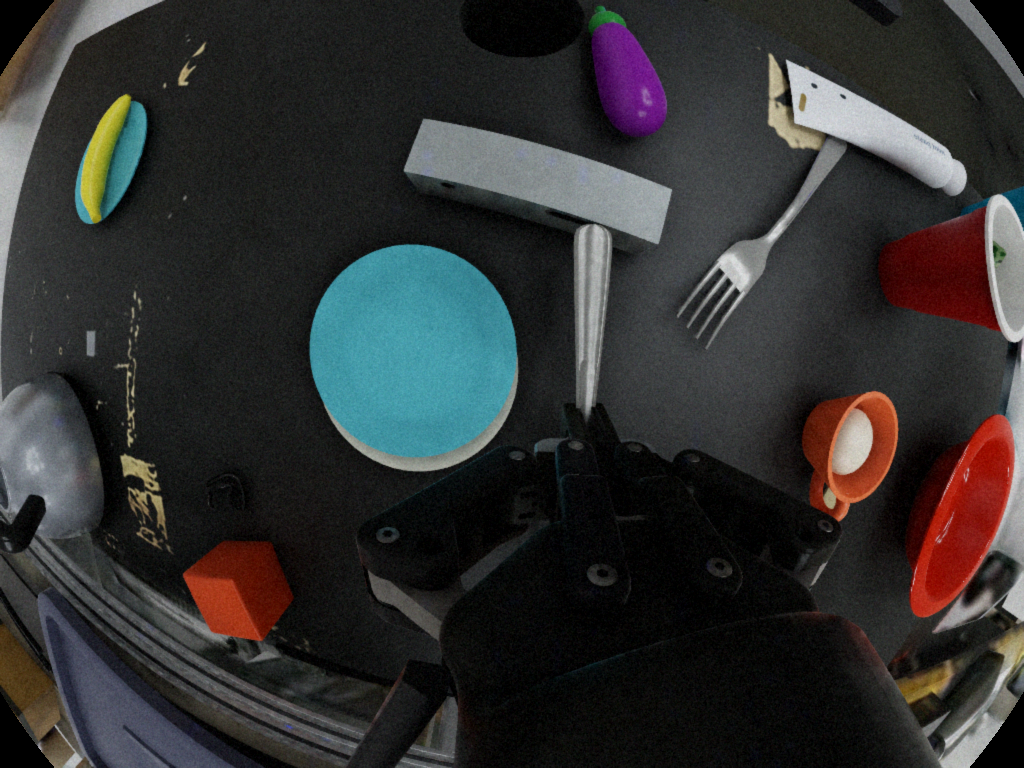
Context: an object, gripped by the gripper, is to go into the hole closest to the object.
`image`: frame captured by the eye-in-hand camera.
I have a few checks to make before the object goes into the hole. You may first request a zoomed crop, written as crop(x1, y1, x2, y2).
crop(490, 180, 680, 370)
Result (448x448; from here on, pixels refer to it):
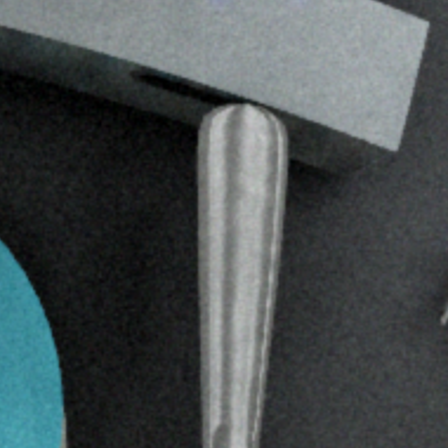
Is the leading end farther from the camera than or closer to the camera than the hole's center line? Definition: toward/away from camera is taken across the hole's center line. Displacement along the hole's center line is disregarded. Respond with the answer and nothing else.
Closer
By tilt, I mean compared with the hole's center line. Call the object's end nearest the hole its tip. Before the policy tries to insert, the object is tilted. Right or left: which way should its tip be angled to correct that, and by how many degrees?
Right, 14 degrees
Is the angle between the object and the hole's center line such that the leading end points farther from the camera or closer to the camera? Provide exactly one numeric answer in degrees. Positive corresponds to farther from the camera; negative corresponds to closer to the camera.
1
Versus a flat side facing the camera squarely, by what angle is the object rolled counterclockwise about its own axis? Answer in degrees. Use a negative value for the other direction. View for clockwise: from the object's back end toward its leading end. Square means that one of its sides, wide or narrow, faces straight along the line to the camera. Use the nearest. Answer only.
-11
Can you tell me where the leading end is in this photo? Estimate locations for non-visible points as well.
x=244, y=105
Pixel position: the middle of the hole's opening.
x=193, y=92
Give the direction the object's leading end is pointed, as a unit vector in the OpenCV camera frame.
[0.05, -0.99, -0.10]
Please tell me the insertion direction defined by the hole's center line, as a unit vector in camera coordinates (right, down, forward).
[0.29, -0.95, -0.13]
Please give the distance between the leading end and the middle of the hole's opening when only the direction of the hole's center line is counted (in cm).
0.20
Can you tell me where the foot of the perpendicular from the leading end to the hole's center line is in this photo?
x=190, y=103
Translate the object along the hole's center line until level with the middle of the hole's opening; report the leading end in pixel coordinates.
x=247, y=94
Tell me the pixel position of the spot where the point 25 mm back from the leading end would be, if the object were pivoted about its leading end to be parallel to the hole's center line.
x=205, y=239
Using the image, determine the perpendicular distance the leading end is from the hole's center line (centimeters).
1.28
